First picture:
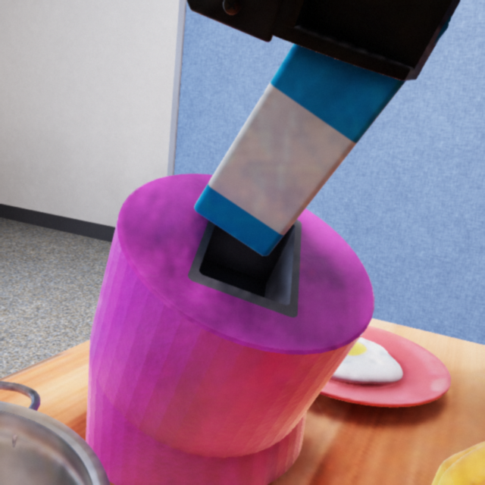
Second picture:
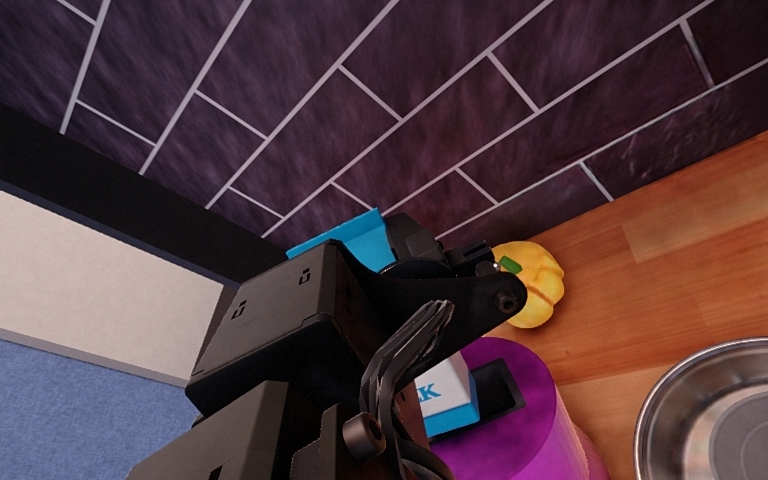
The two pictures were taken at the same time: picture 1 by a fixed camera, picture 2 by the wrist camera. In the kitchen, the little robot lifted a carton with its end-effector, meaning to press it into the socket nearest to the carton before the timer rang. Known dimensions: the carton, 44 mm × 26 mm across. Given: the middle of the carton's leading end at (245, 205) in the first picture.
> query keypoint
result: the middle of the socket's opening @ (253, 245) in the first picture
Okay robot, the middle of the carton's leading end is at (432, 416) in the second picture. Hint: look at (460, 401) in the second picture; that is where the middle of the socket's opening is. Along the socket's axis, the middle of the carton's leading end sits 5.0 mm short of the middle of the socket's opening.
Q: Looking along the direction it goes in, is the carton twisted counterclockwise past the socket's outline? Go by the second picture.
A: No.

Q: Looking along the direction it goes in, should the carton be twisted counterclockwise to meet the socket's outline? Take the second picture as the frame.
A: Yes.
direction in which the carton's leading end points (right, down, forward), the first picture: [-0.50, 0.69, 0.52]
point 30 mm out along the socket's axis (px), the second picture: (434, 355)
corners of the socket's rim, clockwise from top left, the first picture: (224, 197), (295, 224), (289, 306), (197, 273)
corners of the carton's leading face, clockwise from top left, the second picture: (391, 411), (476, 382), (481, 422), (384, 453)
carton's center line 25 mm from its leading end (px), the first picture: (287, 144)
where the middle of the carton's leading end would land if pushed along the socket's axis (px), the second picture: (436, 423)
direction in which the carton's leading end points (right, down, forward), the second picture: [0.46, 0.87, 0.18]
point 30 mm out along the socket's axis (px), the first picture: (291, 162)
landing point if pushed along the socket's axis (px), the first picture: (240, 217)

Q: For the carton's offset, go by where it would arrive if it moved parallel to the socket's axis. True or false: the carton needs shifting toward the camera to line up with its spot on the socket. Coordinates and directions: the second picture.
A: False

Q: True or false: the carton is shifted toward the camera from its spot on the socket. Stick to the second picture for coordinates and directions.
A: True
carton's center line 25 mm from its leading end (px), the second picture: (407, 370)

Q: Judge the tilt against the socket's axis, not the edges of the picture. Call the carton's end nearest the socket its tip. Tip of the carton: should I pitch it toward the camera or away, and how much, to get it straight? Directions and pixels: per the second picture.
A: Away, 10°

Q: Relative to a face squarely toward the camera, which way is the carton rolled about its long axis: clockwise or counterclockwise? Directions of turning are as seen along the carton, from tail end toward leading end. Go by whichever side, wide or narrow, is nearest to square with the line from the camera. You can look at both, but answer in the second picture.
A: clockwise
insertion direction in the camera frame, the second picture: [0.45, 0.82, 0.36]

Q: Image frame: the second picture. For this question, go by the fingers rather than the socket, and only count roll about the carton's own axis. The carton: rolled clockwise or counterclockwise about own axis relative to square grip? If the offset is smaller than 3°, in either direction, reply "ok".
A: clockwise

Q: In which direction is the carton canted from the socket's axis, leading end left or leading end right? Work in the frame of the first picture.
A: left
